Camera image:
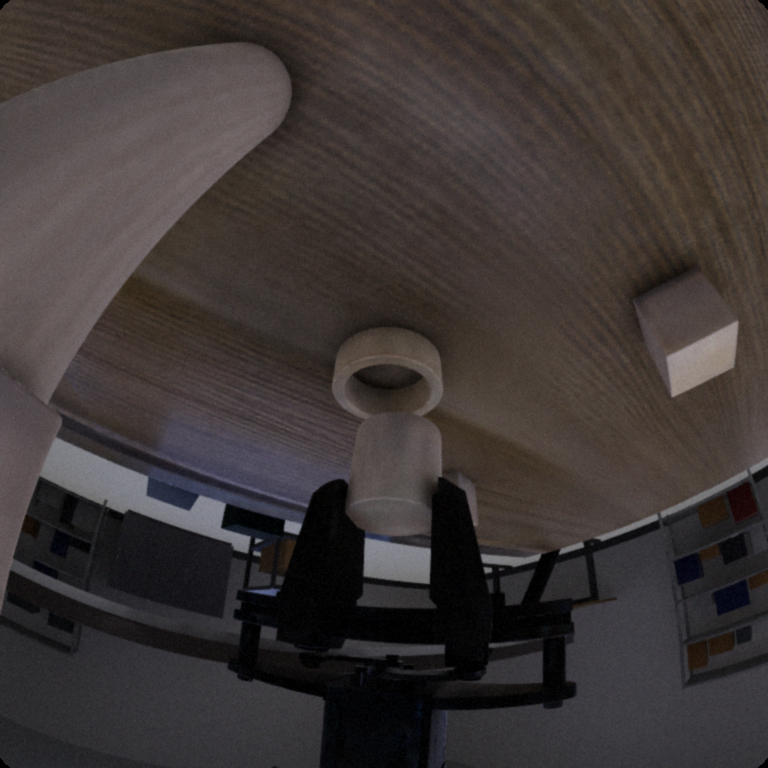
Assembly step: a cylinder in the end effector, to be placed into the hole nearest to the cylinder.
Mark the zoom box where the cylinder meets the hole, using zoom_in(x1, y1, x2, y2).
zoom_in(270, 320, 510, 560)
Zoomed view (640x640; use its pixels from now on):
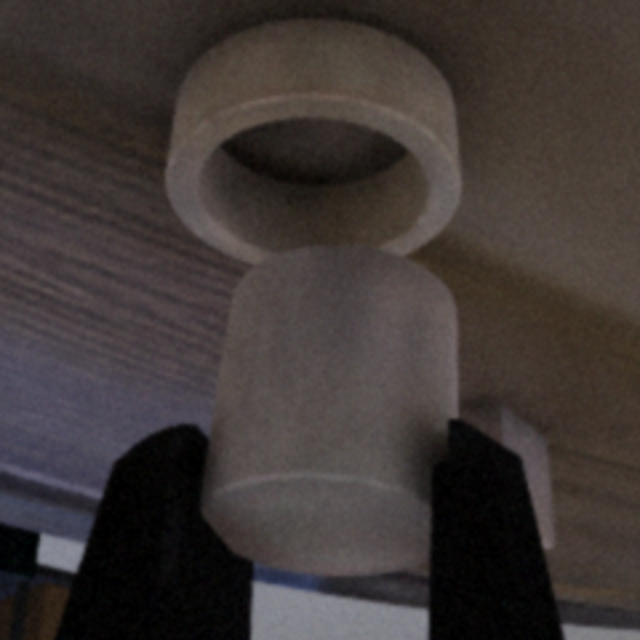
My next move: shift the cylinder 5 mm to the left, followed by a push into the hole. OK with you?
No. Swing the cylinder's tail end 3° to the right and 6° further from the camera, pivoting on its leading end. Then make that move, and guide it straight in.
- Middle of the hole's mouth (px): (312, 197)
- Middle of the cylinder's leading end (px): (344, 314)
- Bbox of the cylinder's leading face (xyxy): [233, 242, 456, 374]
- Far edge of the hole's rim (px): (312, 260)
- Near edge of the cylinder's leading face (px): (348, 242)
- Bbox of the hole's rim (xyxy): [197, 120, 428, 260]
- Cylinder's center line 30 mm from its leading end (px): (326, 527)
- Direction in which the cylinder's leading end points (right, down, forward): [0.09, -0.72, 0.69]
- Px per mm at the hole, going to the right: 7.1
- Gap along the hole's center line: 19 mm
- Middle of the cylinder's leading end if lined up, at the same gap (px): (308, 313)
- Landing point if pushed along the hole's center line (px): (345, 197)
